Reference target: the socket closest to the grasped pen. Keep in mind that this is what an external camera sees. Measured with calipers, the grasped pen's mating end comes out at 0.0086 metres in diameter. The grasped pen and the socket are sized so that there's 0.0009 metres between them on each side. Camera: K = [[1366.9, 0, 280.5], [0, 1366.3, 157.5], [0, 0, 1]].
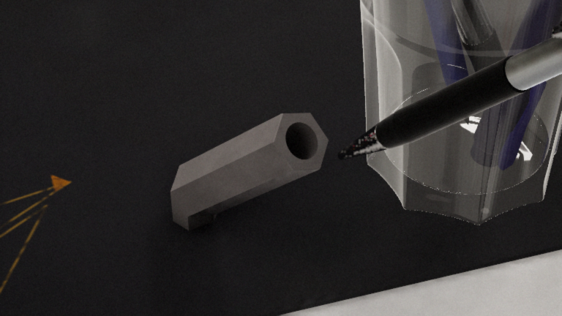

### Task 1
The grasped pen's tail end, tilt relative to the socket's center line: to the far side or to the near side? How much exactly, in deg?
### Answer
0°
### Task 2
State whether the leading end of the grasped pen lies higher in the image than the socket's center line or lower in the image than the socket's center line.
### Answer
Lower
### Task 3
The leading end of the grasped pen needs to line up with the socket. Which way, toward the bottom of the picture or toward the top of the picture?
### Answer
Up
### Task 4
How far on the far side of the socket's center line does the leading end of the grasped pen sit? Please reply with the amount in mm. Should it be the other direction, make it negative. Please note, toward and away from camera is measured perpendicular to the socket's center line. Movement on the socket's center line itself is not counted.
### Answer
-3
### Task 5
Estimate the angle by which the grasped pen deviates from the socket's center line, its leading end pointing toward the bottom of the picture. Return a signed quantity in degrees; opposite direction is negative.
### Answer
1
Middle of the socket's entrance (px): [301, 140]
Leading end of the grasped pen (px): [340, 156]
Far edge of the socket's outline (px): [315, 134]
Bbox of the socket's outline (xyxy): [285, 122, 317, 159]
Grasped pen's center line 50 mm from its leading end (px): [465, 98]
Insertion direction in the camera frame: [-0.54, 0.25, 0.80]
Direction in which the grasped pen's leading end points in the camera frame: [-0.54, 0.26, 0.80]
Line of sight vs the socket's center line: 38°
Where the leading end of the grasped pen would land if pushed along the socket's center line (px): [304, 171]
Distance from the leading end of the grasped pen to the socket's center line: 9 mm
